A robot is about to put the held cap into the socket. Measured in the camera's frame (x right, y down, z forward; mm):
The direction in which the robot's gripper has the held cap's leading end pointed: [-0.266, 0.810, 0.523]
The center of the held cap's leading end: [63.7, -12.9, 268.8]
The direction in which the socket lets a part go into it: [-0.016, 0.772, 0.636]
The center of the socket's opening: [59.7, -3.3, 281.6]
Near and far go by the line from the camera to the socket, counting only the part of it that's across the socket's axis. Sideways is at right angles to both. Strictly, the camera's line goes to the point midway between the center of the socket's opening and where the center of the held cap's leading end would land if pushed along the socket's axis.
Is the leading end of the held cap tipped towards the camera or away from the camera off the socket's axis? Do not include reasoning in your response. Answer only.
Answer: Towards
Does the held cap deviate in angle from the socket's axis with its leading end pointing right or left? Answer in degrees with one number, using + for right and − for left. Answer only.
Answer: -12.1
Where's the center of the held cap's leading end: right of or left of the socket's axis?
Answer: Right
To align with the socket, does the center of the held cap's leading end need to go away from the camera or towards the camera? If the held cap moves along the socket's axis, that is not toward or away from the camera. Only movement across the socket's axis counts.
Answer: Away
